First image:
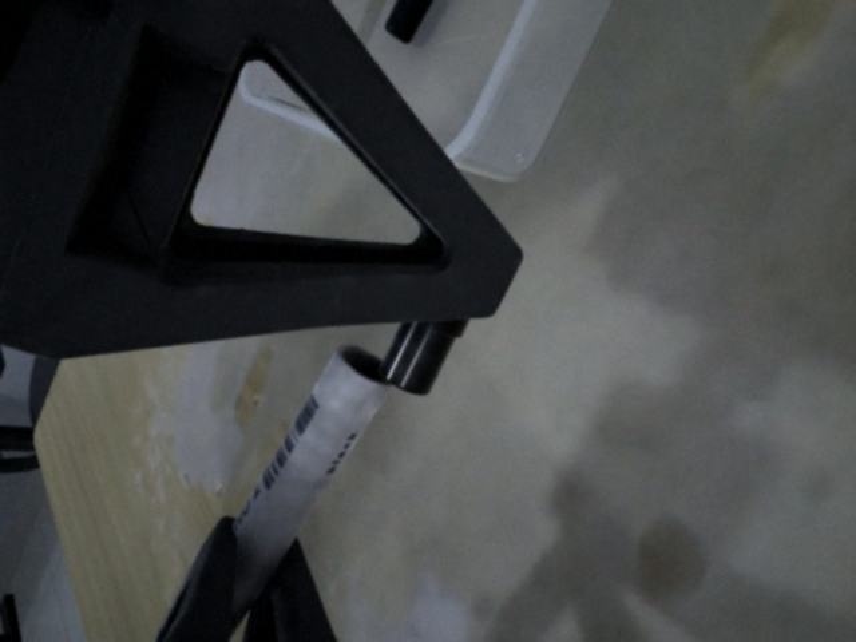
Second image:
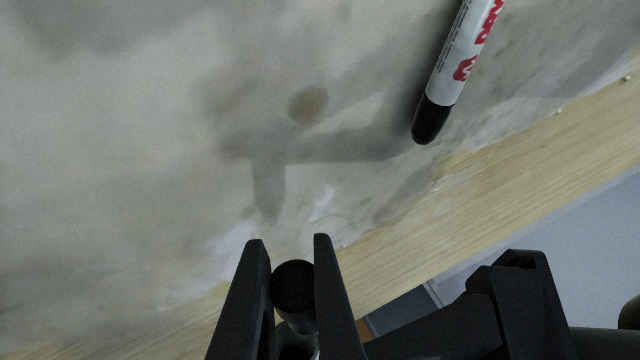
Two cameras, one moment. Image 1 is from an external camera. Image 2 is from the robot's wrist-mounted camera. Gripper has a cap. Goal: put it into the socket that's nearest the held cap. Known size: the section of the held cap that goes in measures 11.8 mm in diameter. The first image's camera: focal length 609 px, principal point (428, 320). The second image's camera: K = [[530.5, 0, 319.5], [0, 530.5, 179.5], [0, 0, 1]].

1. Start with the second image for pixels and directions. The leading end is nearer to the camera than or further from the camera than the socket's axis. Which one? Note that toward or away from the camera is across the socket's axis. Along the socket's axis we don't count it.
further
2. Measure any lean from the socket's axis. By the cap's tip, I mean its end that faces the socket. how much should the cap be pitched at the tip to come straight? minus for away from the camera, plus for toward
+4.4°
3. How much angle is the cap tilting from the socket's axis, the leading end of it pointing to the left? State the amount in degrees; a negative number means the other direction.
-7.8
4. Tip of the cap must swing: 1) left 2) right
1
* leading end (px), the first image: (403, 382)
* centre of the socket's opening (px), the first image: (367, 363)
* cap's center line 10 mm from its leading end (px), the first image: (423, 340)
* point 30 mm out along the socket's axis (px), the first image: (441, 243)
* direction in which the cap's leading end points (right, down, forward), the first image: [-0.42, 0.89, 0.18]
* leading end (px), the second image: (307, 314)
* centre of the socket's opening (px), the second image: (293, 343)
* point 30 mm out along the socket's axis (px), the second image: (291, 299)
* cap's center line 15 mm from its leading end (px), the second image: (300, 296)
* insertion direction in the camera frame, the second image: [-0.03, 0.58, 0.81]
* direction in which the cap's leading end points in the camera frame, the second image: [0.11, 0.51, 0.85]
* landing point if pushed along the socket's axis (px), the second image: (307, 315)
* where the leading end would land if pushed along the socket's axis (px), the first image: (400, 386)
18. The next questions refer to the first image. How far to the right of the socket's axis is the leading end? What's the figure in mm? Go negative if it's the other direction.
+8.6
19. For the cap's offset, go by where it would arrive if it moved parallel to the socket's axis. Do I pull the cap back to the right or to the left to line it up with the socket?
left
